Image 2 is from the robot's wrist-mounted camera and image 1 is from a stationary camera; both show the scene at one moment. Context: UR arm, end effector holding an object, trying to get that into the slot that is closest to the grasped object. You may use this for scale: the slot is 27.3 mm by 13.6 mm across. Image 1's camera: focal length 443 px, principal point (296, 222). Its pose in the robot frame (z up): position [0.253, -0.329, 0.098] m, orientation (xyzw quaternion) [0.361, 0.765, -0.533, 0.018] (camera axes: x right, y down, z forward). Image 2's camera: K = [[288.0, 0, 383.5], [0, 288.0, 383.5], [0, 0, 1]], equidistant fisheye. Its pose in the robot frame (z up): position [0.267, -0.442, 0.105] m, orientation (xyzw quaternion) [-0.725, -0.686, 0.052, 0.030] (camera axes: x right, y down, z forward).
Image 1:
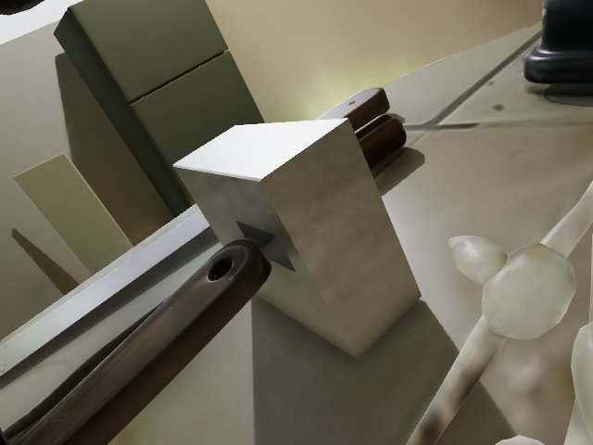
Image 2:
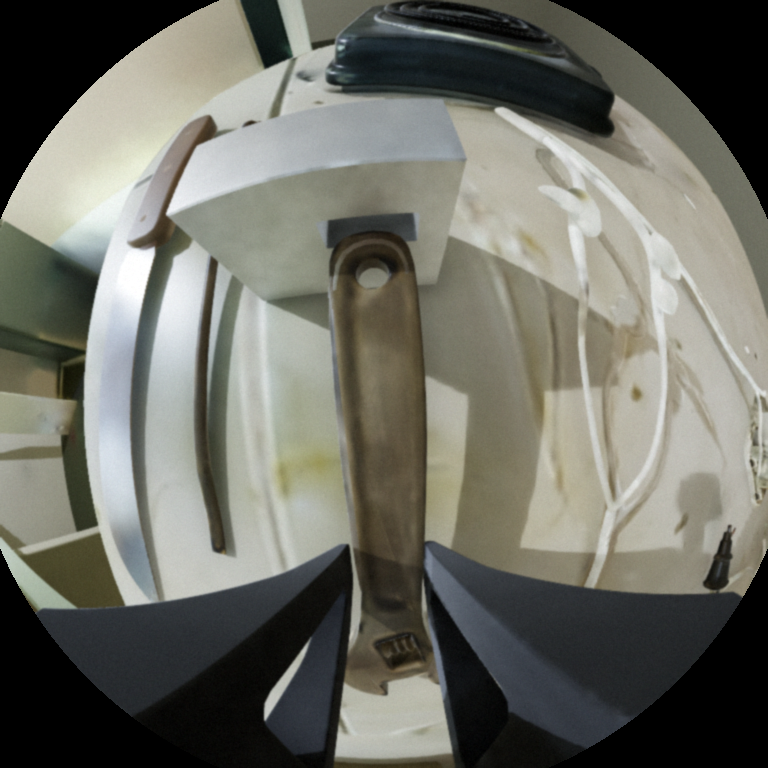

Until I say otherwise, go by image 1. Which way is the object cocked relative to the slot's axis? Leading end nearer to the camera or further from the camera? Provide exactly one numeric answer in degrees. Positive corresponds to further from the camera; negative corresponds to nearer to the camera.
-4
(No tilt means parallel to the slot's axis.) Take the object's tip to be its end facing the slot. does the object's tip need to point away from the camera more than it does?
yes
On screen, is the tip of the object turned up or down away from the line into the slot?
up
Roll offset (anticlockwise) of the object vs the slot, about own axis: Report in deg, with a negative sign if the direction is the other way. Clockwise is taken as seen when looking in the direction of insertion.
-1
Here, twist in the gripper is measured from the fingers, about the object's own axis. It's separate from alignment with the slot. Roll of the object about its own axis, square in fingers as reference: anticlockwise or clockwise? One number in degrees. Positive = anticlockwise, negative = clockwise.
+1
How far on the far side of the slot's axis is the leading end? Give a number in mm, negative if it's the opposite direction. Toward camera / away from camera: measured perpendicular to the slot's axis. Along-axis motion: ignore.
-0.3
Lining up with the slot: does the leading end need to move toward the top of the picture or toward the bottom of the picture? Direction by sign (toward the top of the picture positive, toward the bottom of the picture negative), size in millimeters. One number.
0.0
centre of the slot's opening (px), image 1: (263, 244)
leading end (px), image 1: (258, 248)
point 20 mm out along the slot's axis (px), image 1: (210, 285)
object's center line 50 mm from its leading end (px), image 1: (127, 376)
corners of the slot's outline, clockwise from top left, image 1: (234, 219), (275, 235), (296, 272), (254, 252)
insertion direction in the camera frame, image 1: [0.74, -0.57, 0.36]
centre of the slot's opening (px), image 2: (369, 230)
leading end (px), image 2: (370, 236)
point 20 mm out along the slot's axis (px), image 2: (372, 293)
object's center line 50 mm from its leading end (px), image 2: (379, 422)
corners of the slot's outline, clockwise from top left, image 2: (314, 222), (419, 212), (417, 241), (326, 248)
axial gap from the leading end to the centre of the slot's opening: 2.2 mm
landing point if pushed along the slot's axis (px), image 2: (370, 230)
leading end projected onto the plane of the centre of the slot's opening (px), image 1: (263, 244)
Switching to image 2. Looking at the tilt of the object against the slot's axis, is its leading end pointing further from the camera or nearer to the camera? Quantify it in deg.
nearer, 8 degrees
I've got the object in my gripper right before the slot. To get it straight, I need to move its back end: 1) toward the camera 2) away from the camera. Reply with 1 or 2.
1
